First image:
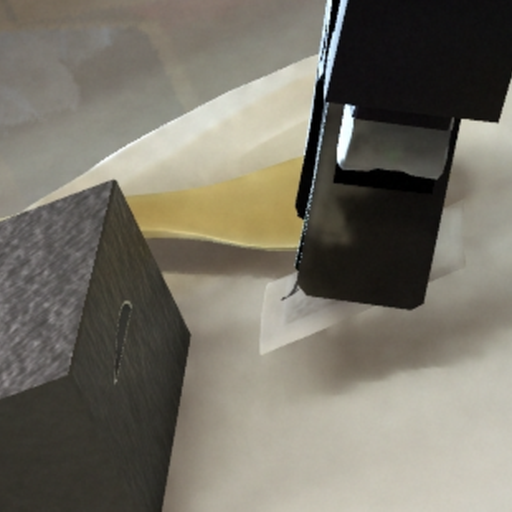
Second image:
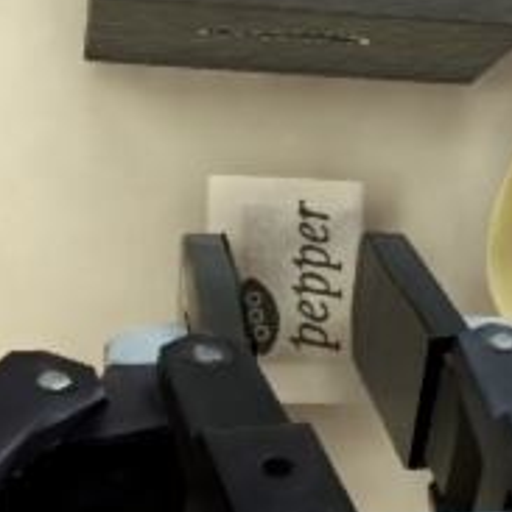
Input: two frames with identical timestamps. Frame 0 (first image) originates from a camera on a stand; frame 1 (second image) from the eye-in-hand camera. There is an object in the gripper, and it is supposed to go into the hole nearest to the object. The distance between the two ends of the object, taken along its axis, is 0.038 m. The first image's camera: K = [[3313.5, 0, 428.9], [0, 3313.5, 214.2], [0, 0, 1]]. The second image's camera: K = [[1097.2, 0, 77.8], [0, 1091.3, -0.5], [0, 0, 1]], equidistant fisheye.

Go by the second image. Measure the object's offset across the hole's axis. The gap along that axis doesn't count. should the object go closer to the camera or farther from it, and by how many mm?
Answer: closer to the camera, 6.4 mm

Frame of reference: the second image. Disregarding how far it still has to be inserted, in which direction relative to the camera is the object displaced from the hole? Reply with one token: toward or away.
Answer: away

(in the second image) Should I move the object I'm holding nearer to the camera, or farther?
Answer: I should move it nearer.

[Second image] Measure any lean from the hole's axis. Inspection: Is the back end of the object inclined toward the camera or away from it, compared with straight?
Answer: The back end is inclined 4.1° toward the camera.

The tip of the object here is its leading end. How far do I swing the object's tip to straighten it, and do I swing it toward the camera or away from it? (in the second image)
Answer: 4.1°, toward the camera
